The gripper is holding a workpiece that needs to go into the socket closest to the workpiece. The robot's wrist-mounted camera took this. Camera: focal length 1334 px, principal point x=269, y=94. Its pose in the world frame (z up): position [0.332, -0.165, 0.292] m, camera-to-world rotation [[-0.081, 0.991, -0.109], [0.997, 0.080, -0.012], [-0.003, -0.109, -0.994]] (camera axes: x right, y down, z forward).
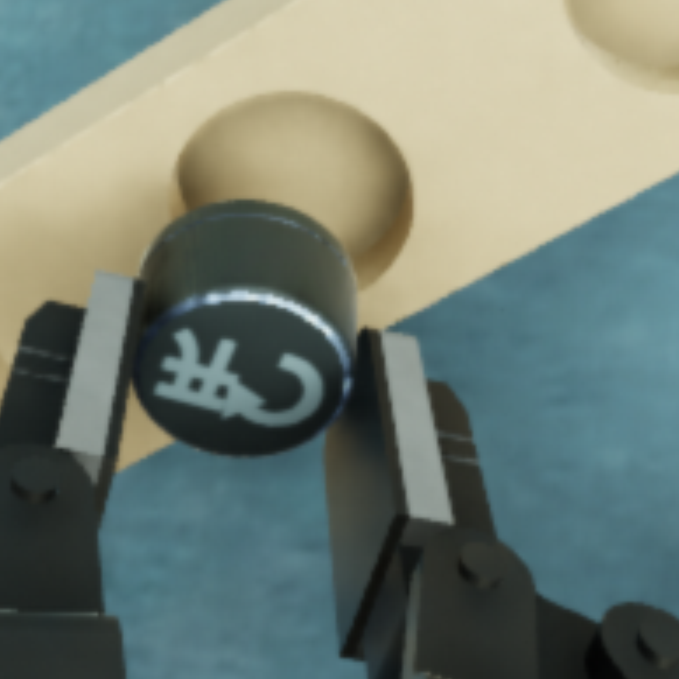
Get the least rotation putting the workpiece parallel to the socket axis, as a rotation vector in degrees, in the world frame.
[2, -7, -1]
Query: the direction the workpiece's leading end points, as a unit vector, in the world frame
[-0.59, -0.04, -0.80]
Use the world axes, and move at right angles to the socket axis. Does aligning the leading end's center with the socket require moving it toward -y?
No
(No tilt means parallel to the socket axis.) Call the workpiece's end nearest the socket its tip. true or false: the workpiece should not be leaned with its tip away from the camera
false
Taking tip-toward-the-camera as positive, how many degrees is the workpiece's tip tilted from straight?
7 degrees
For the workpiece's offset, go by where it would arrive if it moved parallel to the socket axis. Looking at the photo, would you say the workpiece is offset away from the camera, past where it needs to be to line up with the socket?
Yes
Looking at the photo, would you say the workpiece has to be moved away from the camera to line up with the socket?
No
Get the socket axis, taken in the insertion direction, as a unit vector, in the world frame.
[-0.49, 0.00, -0.87]
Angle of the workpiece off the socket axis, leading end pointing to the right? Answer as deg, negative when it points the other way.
-2
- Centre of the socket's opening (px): x=290, y=204
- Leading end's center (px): x=247, y=287
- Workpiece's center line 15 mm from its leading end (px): x=243, y=360
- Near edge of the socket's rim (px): x=301, y=91
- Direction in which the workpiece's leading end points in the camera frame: [0.02, -0.50, 0.86]
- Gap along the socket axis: 14 mm
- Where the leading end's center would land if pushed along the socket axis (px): x=252, y=238
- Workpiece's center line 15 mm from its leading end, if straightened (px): x=240, y=347
